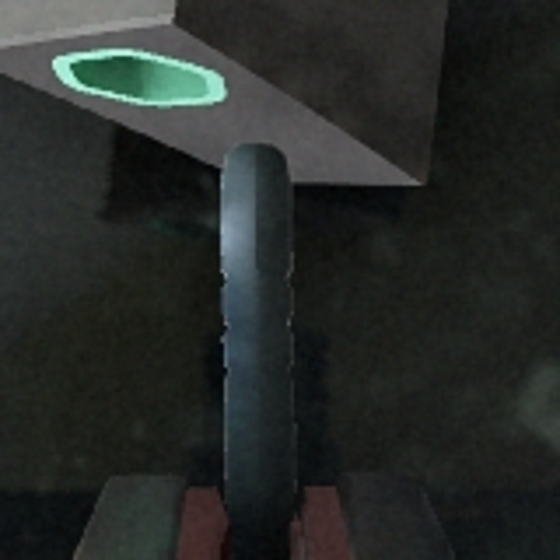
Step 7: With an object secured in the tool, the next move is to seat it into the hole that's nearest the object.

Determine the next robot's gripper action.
Swing the object's back end 8 degrees left and 3 degrees farther from the camera, pivoting on its leading end. Shift the object 8.7 mm left and 4.3 mm farther from the camera. Then slide it straight in.
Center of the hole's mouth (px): (140, 79)
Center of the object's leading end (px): (255, 148)
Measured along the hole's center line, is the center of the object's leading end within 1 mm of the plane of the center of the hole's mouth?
No
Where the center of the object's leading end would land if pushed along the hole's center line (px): (265, 78)
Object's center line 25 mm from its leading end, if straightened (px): (209, 507)
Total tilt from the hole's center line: 8 degrees
